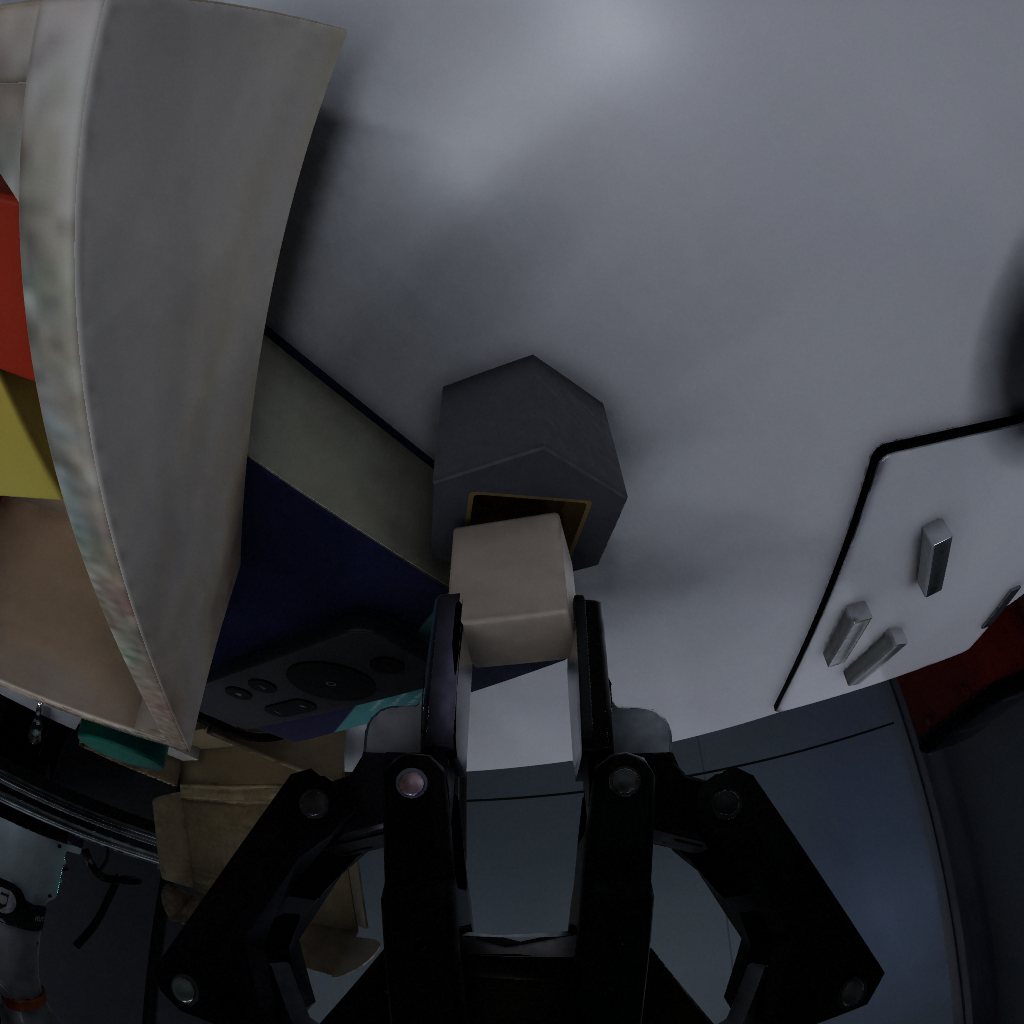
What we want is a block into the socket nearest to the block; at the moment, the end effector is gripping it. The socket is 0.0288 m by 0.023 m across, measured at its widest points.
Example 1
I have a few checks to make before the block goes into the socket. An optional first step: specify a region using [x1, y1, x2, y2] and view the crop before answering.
[450, 460, 700, 710]
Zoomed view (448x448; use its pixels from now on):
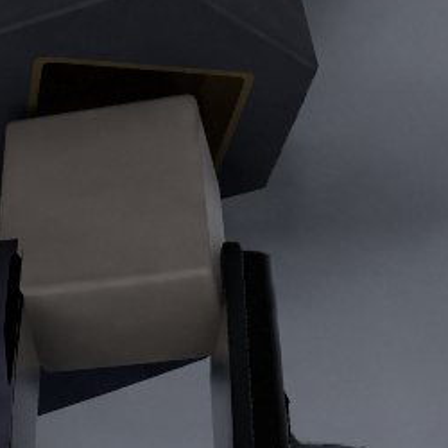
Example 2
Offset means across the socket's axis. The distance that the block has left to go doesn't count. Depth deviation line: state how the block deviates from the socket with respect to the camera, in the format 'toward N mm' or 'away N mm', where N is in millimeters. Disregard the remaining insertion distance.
away 1.6 mm
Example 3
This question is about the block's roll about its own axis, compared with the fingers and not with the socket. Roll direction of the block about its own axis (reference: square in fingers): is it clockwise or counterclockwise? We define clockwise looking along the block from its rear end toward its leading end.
counterclockwise
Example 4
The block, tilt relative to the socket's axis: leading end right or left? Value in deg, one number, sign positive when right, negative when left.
3
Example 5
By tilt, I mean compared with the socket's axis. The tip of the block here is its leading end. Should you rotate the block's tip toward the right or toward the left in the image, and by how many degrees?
Toward the left, 3°
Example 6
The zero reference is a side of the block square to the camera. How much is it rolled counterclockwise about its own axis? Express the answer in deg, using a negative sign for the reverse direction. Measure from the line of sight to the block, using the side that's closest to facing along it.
15
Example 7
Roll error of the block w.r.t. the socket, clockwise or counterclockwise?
counterclockwise
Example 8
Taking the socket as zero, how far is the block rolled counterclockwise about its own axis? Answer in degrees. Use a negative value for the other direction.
23
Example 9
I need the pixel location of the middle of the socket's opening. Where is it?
(132, 123)
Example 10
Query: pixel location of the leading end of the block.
(116, 153)
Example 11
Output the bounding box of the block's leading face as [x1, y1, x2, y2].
[4, 89, 220, 208]
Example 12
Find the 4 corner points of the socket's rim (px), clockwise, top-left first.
(42, 61), (246, 77), (209, 176), (28, 164)
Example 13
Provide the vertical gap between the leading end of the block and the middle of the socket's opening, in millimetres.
4.3
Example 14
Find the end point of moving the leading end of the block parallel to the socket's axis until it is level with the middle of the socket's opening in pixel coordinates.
(115, 131)
